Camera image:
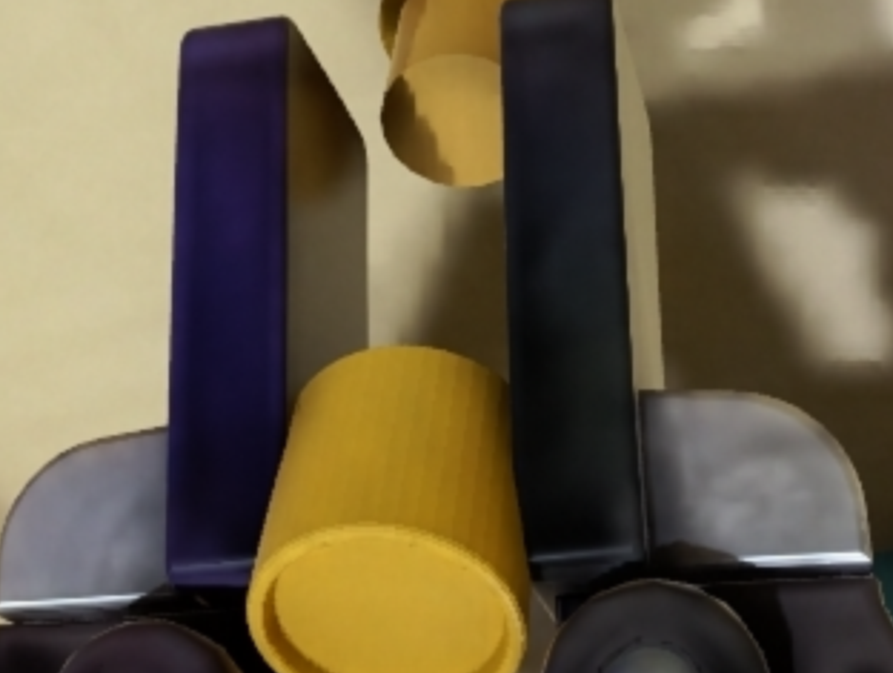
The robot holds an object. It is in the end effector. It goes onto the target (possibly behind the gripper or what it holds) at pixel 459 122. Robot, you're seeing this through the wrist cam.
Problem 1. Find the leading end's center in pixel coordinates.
[415, 439]
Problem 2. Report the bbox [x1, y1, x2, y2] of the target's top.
[380, 54, 538, 186]
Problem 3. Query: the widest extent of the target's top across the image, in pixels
159 px
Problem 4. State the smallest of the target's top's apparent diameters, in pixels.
131 px
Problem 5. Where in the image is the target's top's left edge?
[380, 111]
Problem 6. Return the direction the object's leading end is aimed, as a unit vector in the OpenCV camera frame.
[0.13, -0.59, 0.80]
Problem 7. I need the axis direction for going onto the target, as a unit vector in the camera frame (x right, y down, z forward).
[0.12, -0.60, 0.79]
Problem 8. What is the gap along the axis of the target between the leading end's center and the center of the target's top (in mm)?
30.9 mm
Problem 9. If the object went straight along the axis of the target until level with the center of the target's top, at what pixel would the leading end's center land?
[457, 149]
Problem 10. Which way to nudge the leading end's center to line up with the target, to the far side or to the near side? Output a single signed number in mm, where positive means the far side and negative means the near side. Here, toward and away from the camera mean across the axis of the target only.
-2.4
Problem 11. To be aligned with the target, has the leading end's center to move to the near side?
yes
